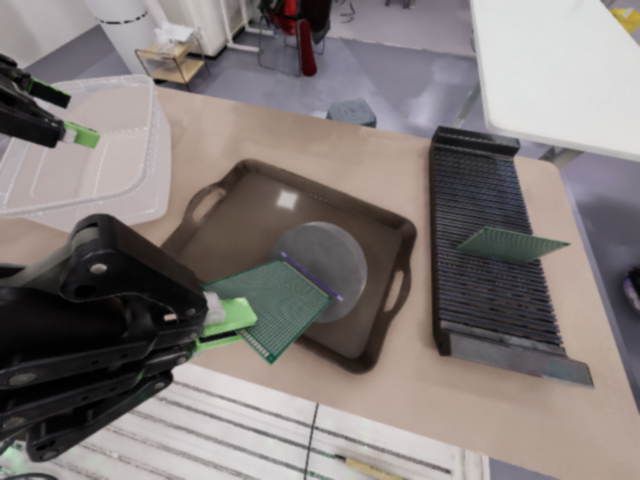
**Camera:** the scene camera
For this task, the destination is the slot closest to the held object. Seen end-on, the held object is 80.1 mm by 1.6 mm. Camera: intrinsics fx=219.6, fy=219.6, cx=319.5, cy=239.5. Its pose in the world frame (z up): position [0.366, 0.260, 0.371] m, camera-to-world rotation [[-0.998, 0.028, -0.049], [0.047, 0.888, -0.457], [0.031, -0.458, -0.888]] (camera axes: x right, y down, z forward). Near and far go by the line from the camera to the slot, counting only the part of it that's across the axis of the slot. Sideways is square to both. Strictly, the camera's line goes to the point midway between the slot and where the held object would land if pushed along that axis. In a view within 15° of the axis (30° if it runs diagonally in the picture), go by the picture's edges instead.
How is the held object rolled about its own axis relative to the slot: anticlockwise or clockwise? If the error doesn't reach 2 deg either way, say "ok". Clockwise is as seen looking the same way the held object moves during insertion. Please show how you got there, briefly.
Across its leading end, its midline runs from (281, 258) to (332, 299)
Matched to the slot, that would run from (281, 258) to (332, 300)
So it's rolled about 1° anticlockwise
Answer: ok
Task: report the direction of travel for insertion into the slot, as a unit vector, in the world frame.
[-0.43, -0.56, -0.71]
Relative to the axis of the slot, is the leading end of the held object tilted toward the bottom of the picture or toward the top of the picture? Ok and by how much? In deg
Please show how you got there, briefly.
Leading end at (305, 278)
50 mm back along its center line: (283, 291)
If it were straight, that would be at (283, 295)
The difference has a component of 3.0 px toward the top of the picture
At about 1.02 px/mm, that's 3.0 / 1.02 = 2.9 mm
Its rear end leans asin(2.9 / 50) = 3° that way, so its leading end points toward the bottom of the picture
Answer: 3 deg down
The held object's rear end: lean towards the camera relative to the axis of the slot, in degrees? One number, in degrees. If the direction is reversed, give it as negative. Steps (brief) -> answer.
Leading end at (305, 278)
50 mm back along its center line: (283, 291)
If it were straight, that would be at (283, 295)
The difference has a component of 1.9 px nearer to the camera
At about 0.8 px/mm, that's 1.9 / 0.8 = 2.4 mm
Its rear end leans asin(2.4 / 50) = 3° that way, so its leading end points further from the camera
Answer: 3
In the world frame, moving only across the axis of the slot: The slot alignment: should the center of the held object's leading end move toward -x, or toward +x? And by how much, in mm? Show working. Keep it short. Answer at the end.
Move toward the bottom of the picture ≈ 1.0 mm, along [-0.58, 0.77, -0.25]
Move further from the camera ≈ -0.4 mm, along [0.69, 0.30, -0.66]
x: 1.0 × -0.58 + -0.4 × 0.69 = -0.9 mm
Answer: 0.9 mm -x
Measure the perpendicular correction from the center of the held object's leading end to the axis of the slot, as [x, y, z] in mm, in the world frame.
[-0.8, 0.7, 0.0]
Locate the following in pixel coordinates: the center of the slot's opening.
(310, 275)
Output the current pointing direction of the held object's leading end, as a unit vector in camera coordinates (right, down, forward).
[0.39, -0.11, 0.92]
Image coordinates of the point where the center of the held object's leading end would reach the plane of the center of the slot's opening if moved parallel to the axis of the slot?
(310, 275)
